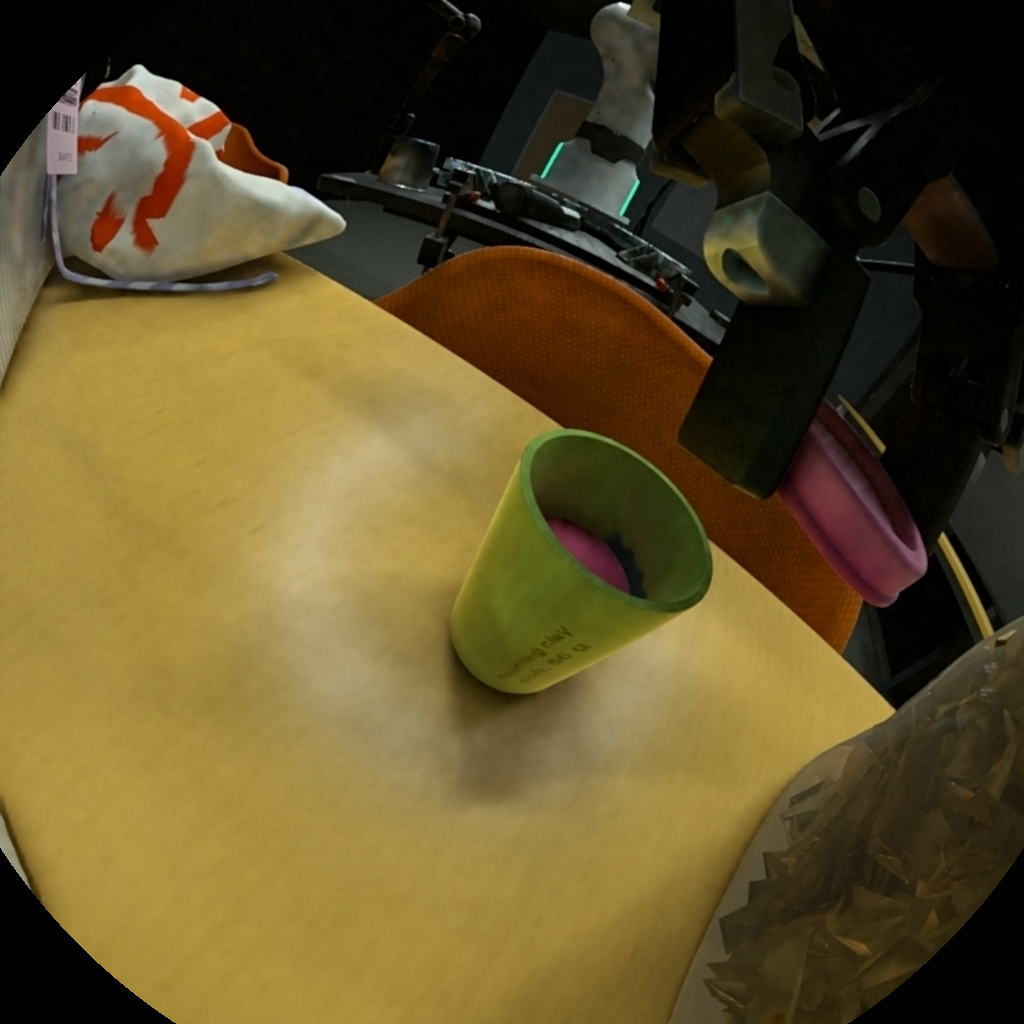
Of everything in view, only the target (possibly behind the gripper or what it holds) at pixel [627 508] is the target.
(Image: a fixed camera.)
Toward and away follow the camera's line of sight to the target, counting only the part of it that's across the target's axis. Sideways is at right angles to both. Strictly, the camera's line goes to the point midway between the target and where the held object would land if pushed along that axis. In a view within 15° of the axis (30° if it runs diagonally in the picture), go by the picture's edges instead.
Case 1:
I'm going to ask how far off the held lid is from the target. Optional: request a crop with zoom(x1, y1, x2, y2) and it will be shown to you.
zoom(430, 350, 1010, 930)
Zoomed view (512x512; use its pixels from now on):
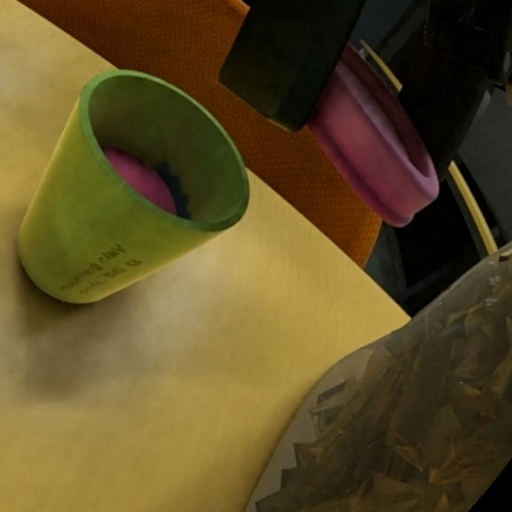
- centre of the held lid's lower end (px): (349, 124)
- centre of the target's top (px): (173, 139)
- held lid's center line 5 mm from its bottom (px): (366, 109)
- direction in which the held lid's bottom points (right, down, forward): [-0.38, 0.57, 0.73]
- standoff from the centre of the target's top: 26.5 mm
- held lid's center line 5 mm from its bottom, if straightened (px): (365, 108)
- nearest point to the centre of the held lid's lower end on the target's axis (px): (251, 47)
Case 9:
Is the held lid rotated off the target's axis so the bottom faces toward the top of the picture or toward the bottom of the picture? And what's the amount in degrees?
up, 3.0 degrees
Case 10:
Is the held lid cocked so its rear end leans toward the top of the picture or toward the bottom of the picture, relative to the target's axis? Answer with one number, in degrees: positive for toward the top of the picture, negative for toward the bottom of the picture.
-3.0
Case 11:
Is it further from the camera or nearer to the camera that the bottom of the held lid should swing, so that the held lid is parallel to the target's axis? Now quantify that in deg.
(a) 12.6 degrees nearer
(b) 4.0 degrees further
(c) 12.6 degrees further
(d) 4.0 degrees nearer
d
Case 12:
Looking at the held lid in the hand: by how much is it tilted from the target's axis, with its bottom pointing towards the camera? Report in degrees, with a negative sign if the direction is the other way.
-4.0
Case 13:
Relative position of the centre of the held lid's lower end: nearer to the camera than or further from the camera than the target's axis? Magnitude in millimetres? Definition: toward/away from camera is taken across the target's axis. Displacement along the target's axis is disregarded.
further, 16.2 mm
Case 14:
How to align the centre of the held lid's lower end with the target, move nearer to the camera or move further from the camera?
nearer
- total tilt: 5.0 degrees
